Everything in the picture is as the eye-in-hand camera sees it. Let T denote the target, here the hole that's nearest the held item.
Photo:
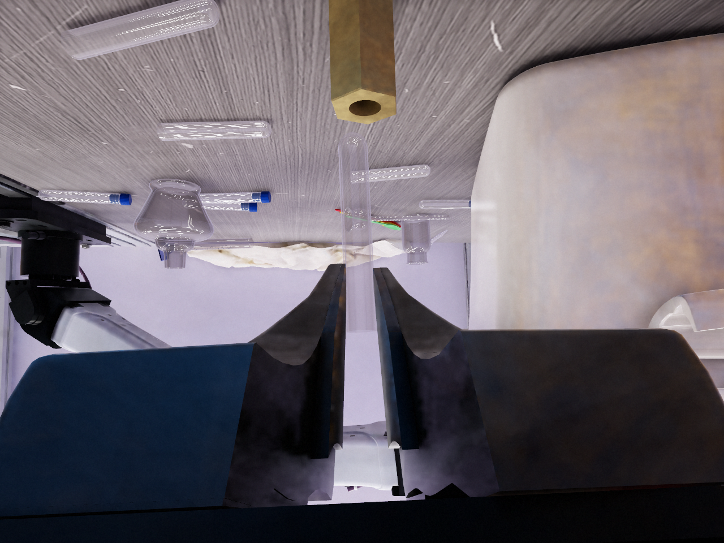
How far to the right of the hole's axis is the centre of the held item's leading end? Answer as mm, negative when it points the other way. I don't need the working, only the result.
-5.3
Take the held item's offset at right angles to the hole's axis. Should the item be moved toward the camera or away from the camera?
toward the camera
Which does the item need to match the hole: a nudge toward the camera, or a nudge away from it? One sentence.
It needs a nudge toward the camera.
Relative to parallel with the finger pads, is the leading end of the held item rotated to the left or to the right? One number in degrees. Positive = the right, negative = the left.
0
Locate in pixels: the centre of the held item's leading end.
(352, 133)
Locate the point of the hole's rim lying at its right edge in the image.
(381, 107)
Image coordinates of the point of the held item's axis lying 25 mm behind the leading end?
(355, 195)
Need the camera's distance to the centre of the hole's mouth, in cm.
16.3 cm
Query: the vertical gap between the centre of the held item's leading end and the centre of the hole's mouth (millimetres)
8.4 mm
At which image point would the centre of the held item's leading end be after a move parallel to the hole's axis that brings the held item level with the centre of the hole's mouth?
(351, 113)
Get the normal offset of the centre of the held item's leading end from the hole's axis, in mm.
6.5 mm
